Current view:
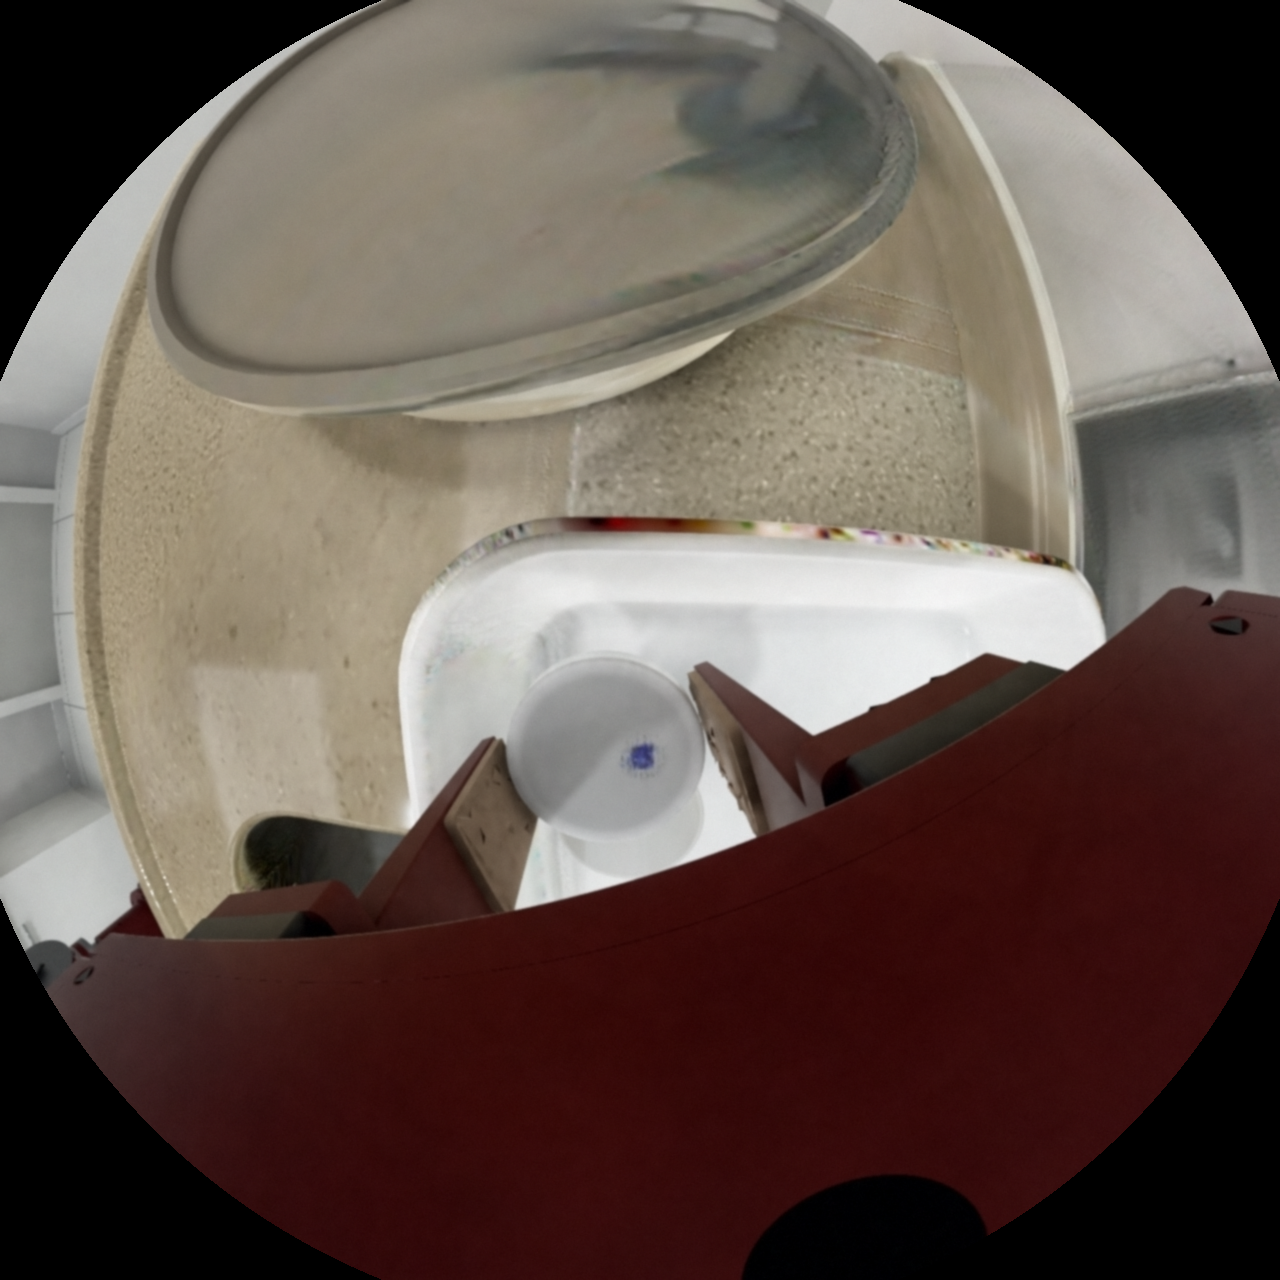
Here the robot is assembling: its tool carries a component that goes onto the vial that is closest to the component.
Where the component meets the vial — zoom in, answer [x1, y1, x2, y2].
[270, 380, 890, 1000]
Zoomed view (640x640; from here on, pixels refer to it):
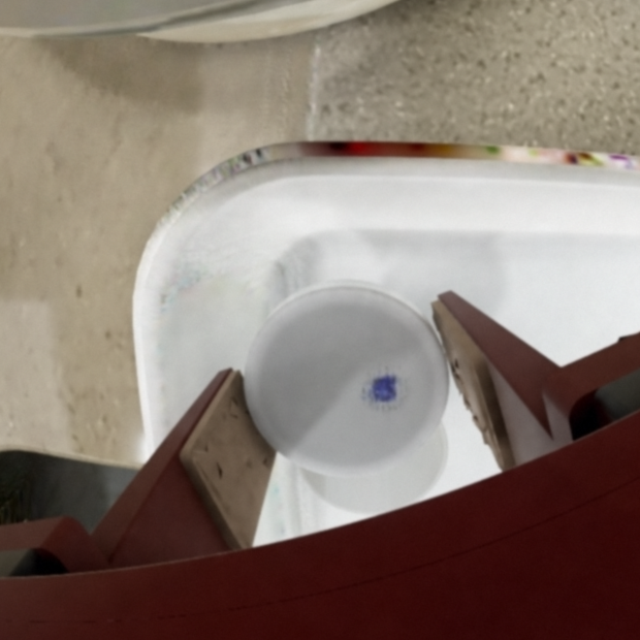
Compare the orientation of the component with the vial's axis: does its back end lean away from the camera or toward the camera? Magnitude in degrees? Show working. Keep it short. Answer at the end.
If it were straight, the component would be seen about 20° from end-on
It's seen about 20° from end-on
Its back end leans 20 - 20 = 0°
Answer: 0°
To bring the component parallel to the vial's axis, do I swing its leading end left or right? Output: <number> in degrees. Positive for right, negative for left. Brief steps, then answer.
Leading end at [347, 375]
10 mm back along its center line: [346, 392]
If it were straight, that would be at [345, 392]
The difference has a component of 0.4 px right
At about 4.92 px/mm, that's 0.4 / 4.92 = 0.1 mm
Its back end leans asin(0.1 / 10) = 1° that way, so its leading end points left
Answer: 1
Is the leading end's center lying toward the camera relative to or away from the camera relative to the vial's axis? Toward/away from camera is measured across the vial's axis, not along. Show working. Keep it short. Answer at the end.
Leading end at [347, 375], vial at [371, 455]
Gap along the axis ≈ 8.0 mm
Pushed straight on, it lands at [347, 363]
Its miss has a component of 91.4 px toward the camera
Scale that way ≈ 3.65 px/mm
Offset = 91.4 / 3.65 = 25.0 mm
Answer: toward
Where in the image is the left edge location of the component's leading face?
[250, 373]
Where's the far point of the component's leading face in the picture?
[348, 460]
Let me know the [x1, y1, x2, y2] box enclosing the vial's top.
[295, 384, 449, 515]
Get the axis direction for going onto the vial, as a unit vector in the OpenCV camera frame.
[-0.04, -0.14, 0.99]
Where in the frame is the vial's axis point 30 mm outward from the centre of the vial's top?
[375, 526]
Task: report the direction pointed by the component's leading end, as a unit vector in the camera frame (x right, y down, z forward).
[-0.05, -0.13, 0.99]
